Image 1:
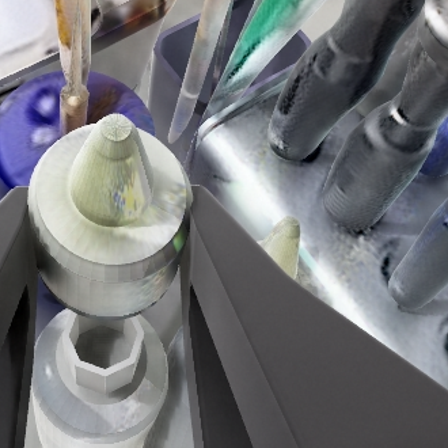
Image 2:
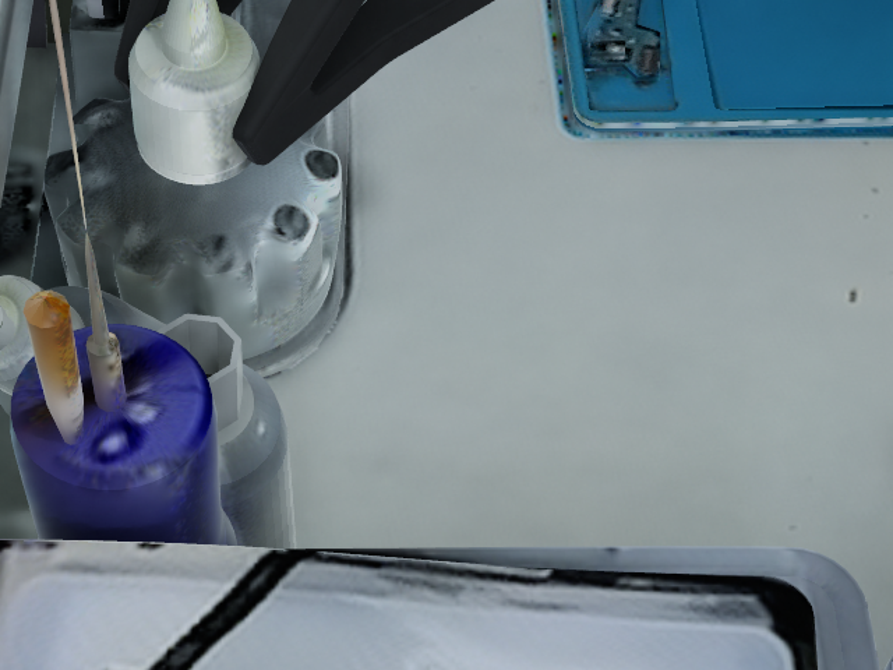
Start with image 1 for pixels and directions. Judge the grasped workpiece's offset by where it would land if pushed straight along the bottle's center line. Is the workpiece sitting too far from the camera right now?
No
